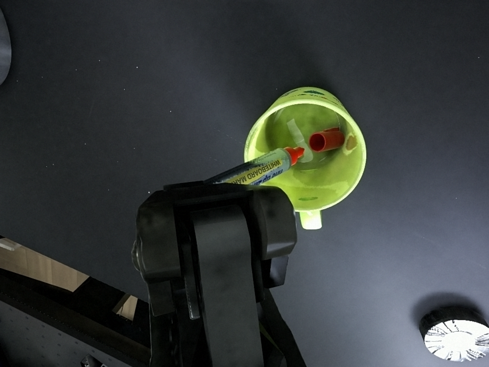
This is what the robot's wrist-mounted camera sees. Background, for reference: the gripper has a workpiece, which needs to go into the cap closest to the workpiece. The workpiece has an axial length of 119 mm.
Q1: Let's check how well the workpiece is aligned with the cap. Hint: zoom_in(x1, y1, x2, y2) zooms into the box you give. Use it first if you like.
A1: zoom_in(270, 100, 370, 200)
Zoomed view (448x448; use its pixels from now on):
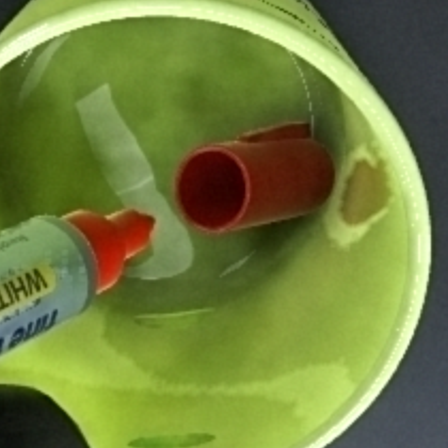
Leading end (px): [152, 219]
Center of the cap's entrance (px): [211, 189]
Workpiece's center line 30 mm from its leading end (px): [44, 272]
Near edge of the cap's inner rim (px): [244, 183]
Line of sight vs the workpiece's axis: 39.7°
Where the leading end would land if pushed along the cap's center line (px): [247, 203]
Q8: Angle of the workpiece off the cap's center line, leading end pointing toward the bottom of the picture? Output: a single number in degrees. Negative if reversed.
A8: -10.4
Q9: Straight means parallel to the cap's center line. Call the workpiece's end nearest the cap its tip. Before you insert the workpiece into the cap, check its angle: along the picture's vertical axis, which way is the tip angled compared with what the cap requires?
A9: Up
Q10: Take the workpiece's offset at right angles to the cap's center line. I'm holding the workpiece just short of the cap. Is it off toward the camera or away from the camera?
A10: It's off toward the camera.
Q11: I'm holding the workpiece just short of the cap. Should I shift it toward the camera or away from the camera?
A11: I should shift it away from the camera.
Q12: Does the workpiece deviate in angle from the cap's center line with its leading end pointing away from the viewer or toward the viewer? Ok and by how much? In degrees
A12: Toward, 2.0°
